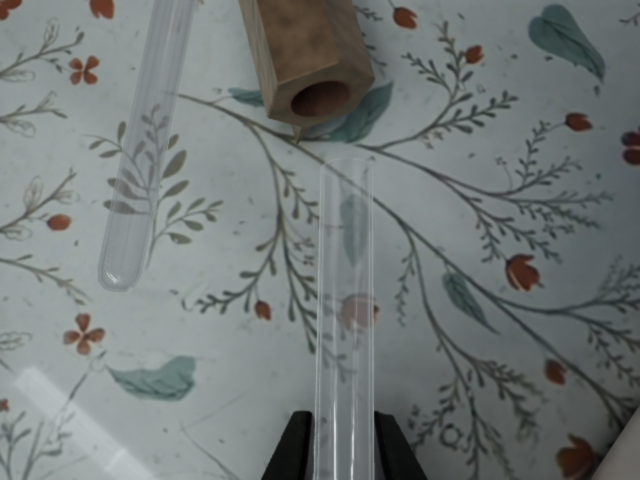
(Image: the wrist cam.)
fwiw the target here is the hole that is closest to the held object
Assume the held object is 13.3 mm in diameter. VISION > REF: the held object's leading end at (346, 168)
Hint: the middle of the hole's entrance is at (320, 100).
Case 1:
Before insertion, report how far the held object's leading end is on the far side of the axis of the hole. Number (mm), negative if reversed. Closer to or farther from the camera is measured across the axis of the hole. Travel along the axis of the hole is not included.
-3
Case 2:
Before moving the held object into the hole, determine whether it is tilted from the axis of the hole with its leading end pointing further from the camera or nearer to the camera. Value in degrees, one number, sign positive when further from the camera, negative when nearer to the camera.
5.7
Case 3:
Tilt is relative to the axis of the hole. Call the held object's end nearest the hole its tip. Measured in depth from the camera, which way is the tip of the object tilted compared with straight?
Away from the camera
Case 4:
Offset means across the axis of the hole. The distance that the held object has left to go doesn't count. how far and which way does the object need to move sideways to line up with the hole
2 mm left
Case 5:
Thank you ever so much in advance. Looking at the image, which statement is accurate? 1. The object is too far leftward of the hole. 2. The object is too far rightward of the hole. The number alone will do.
2
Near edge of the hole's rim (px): (315, 83)
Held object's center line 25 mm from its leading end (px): (345, 265)
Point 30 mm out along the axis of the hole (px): (348, 202)
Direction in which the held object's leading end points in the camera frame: [0.02, -0.97, 0.22]
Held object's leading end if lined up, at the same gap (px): (340, 174)
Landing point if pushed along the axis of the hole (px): (325, 92)
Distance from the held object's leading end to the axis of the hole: 3 mm
